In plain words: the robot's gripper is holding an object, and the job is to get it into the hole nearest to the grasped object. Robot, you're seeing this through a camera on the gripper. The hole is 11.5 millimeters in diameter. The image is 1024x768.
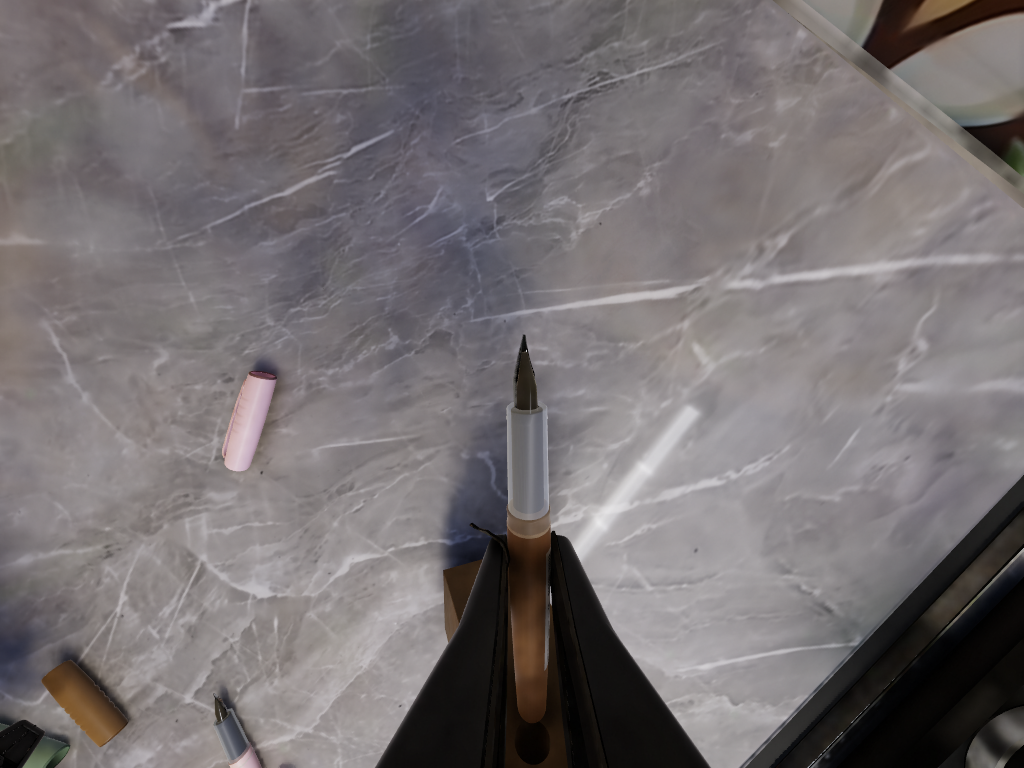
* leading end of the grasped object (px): (531, 707)
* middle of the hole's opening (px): (532, 740)
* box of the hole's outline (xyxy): [514, 719, 550, 764]
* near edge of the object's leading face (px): (531, 726)
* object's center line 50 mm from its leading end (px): (530, 595)
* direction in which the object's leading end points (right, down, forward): [0.03, 0.96, 0.28]
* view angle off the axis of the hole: 35°
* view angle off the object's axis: 27°
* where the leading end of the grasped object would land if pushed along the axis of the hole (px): (531, 714)
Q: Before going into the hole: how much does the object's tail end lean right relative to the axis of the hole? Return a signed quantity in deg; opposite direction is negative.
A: -1
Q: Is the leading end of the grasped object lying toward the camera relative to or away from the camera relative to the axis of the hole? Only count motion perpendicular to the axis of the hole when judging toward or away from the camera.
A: away
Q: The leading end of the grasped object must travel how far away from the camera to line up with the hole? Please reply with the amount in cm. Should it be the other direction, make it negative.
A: -0.72
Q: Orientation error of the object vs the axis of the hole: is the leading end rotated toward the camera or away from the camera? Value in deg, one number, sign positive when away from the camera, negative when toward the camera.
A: +11
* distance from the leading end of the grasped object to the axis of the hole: 0.72 cm
